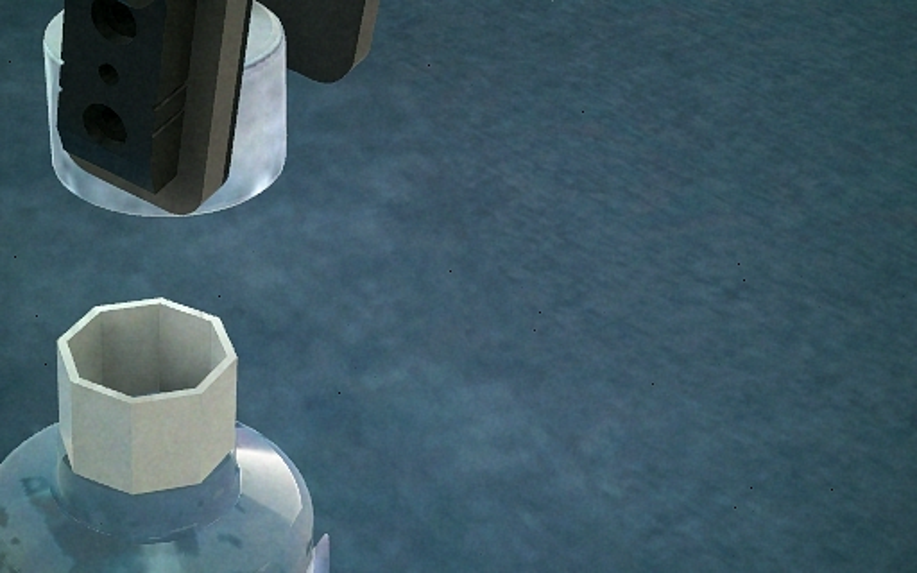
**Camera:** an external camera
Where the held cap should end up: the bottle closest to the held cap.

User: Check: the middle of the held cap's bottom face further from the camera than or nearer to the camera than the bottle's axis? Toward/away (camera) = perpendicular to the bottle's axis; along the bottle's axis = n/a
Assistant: nearer

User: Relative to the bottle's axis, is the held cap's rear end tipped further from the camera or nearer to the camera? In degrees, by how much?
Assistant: further, 4 deg

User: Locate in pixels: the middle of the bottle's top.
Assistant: [147, 347]

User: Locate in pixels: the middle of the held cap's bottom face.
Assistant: [170, 164]

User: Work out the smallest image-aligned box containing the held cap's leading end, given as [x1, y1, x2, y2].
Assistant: [53, 113, 285, 221]

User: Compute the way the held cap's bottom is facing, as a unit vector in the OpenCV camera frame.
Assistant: [-0.04, 0.85, 0.52]

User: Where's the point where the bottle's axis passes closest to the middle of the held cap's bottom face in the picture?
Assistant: [149, 158]
